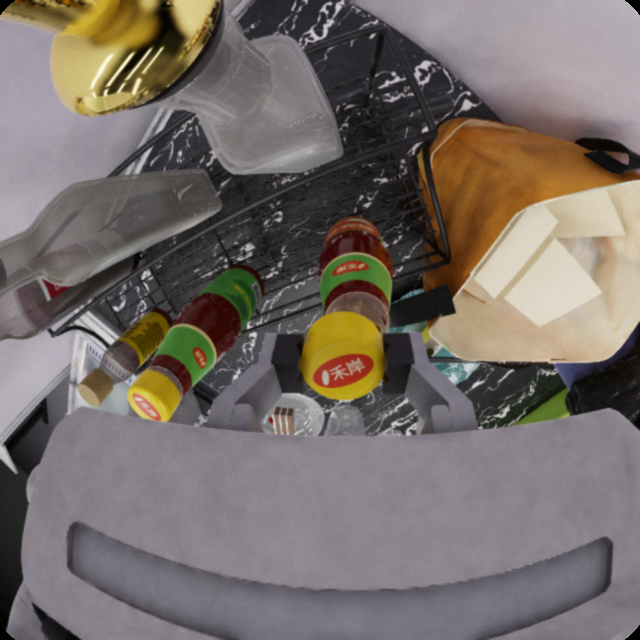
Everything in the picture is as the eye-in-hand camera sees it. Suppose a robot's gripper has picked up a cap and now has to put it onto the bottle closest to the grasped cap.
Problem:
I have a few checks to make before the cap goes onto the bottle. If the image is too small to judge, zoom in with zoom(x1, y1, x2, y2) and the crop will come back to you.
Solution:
zoom(260, 240, 440, 420)
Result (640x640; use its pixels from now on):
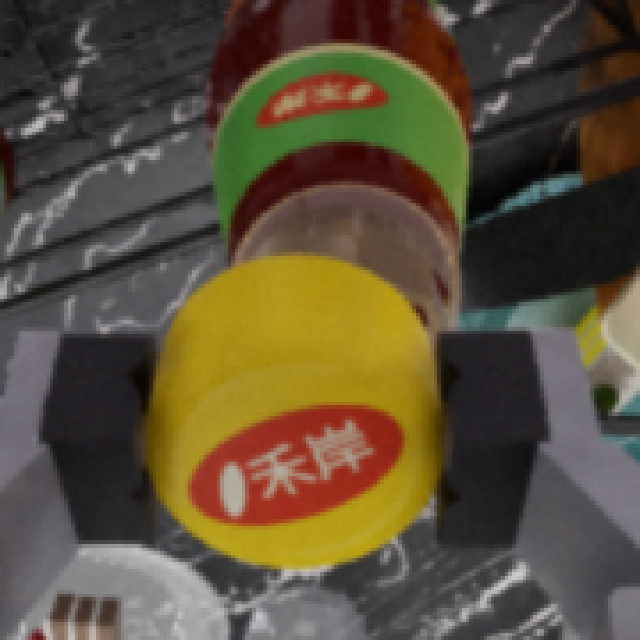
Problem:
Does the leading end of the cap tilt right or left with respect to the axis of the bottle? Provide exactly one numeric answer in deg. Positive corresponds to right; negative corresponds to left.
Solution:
0
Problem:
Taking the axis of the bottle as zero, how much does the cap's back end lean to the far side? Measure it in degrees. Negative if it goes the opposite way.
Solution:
1
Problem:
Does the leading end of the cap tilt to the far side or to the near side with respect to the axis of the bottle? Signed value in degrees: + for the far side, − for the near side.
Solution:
-1
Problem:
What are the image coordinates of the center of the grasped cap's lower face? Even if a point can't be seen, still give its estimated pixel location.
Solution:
(297, 375)
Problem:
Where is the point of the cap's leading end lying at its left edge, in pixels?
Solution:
(161, 374)
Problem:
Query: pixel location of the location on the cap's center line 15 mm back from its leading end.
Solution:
(294, 455)
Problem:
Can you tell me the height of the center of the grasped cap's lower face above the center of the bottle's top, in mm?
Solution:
3 mm
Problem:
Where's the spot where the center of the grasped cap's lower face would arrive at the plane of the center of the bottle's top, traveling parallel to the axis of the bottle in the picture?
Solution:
(297, 363)
